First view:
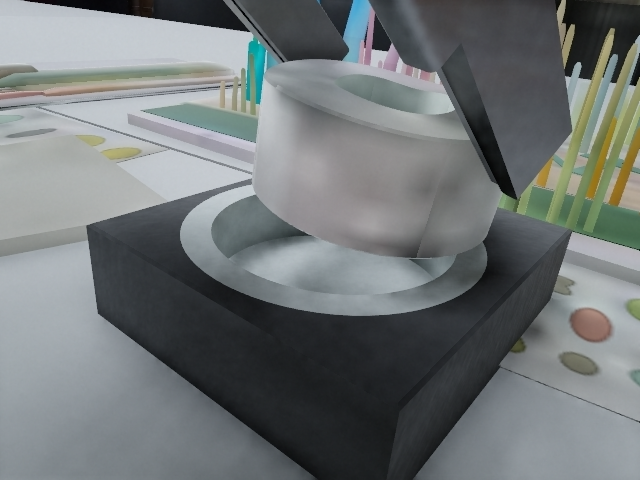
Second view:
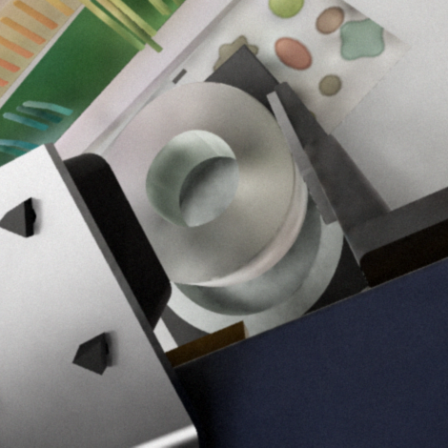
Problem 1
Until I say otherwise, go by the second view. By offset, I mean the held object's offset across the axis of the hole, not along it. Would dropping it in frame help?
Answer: Yes

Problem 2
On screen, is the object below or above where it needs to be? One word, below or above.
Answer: above

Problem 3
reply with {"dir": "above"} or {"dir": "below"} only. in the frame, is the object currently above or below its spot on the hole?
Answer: {"dir": "above"}

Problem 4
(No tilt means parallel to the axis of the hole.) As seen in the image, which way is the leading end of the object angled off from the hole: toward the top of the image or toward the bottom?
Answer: bottom

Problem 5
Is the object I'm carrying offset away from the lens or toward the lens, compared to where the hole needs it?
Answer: It's offset away from the lens.

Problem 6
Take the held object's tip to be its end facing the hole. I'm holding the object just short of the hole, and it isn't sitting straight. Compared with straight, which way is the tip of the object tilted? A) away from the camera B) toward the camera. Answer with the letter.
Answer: A
